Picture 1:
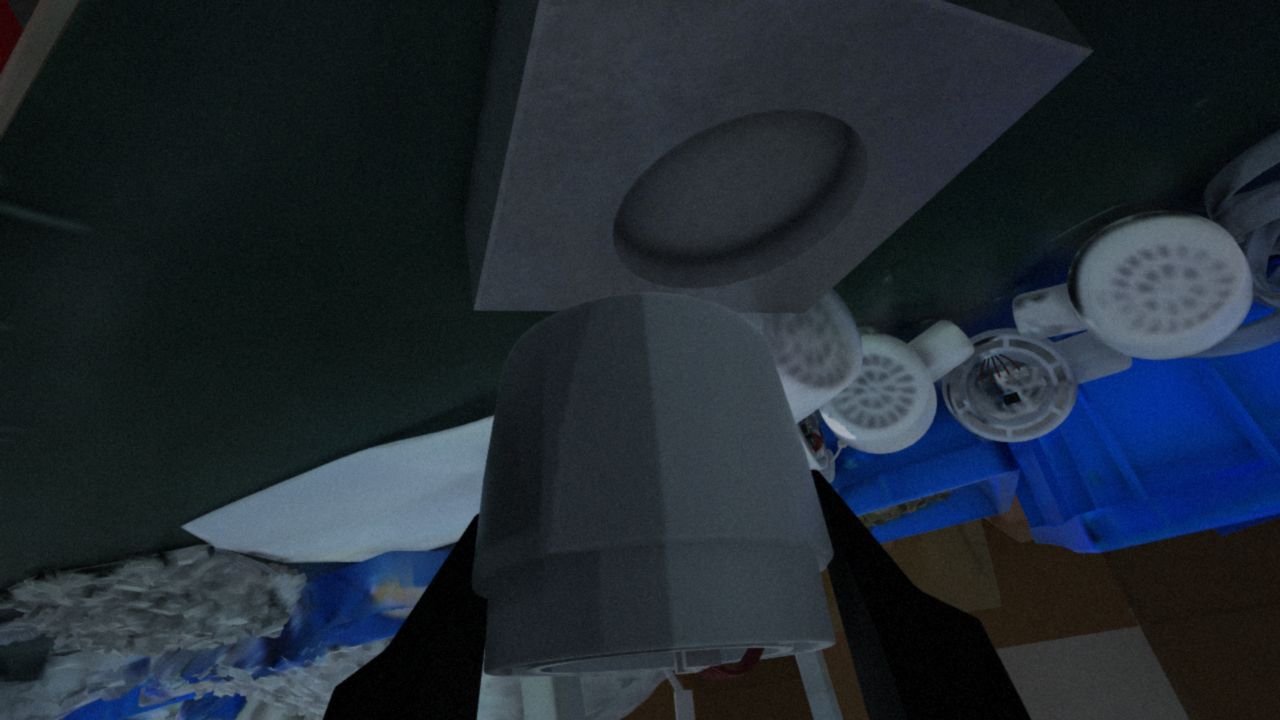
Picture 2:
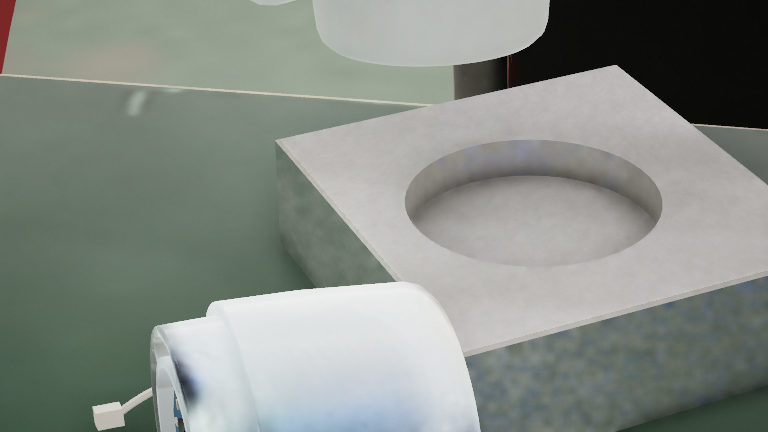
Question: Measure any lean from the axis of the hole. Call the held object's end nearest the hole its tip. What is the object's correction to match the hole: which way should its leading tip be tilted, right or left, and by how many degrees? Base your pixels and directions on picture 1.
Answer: Left, 6 degrees
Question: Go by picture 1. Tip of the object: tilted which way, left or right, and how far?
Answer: 6° to the right
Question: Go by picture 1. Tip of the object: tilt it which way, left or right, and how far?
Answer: 6° to the left
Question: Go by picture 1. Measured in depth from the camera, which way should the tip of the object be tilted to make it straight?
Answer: Toward the camera
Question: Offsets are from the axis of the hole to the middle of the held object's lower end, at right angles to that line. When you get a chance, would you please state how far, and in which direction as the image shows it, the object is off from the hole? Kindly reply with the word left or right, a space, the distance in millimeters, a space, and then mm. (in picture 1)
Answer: left 30.8 mm
